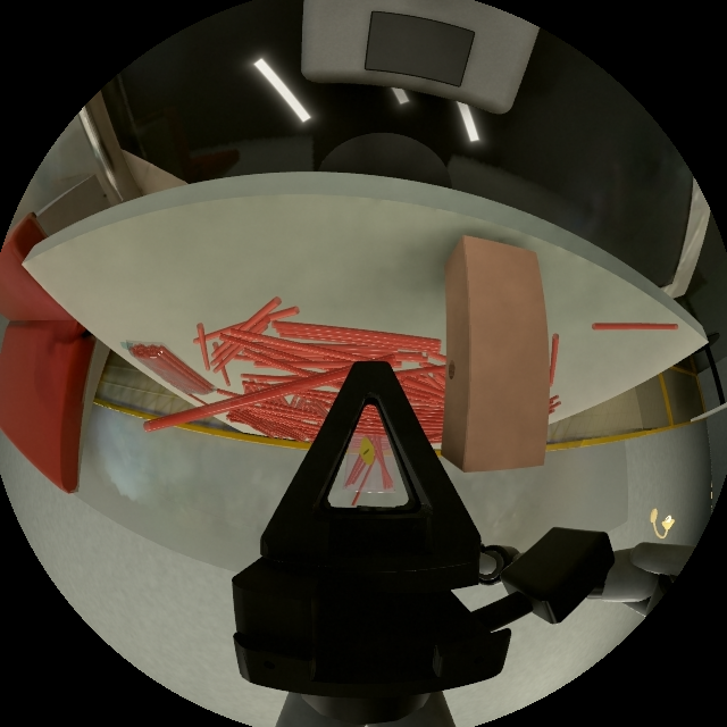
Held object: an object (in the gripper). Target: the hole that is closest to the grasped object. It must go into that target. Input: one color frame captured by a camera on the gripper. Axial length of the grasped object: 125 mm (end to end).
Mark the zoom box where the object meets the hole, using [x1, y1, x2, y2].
[330, 290, 490, 450]
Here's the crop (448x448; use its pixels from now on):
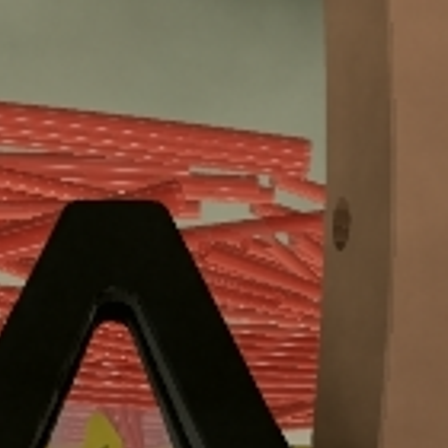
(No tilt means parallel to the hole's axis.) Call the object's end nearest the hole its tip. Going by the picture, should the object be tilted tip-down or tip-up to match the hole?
tip-down
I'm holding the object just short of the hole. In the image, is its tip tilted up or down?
Up
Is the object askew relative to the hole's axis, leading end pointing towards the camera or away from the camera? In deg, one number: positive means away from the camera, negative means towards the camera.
9
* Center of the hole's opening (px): (341, 223)
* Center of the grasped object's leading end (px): (179, 195)
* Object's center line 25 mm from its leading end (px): (20, 239)
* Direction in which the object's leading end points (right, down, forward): [0.96, -0.26, 0.13]
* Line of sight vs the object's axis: 76 degrees
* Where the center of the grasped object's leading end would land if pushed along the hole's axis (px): (338, 206)
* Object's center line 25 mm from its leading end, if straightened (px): (15, 185)
